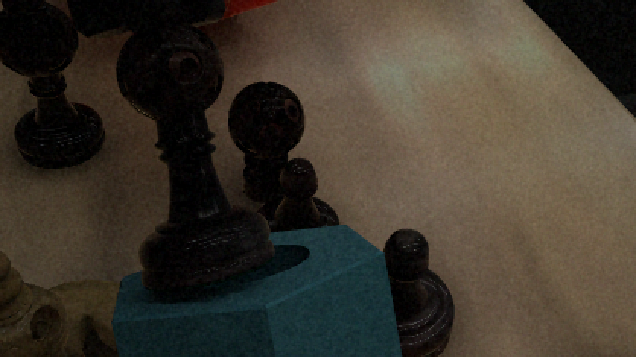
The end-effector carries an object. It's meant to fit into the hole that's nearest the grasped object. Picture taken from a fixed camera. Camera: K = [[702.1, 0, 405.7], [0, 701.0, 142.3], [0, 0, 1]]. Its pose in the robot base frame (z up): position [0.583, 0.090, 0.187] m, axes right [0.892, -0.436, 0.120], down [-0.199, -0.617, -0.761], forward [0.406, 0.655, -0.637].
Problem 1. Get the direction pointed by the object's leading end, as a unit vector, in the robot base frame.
[0.00, -0.61, -0.79]

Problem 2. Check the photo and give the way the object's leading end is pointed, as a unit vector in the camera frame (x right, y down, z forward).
[0.17, 0.98, 0.10]

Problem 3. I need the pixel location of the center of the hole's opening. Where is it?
[246, 264]

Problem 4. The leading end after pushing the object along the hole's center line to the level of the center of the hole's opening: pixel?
[213, 281]

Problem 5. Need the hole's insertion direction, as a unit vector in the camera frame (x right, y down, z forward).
[0.16, 0.98, 0.13]

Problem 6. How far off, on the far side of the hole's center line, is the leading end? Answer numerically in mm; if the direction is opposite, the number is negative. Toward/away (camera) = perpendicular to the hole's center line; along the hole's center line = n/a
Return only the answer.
-8

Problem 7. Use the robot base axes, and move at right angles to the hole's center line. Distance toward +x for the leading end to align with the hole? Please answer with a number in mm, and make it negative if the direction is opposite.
+9

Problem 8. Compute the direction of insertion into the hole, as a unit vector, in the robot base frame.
[0.00, -0.59, -0.81]

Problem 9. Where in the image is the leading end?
[211, 269]

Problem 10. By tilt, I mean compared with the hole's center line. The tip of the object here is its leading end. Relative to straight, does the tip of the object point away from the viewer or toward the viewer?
toward

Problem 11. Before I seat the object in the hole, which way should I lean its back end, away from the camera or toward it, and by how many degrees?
Toward the camera, by 2 degrees.

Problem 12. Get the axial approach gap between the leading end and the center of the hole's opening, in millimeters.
3

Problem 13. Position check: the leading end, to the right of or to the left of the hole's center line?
left

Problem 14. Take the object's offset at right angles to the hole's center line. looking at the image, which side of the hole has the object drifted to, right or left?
left
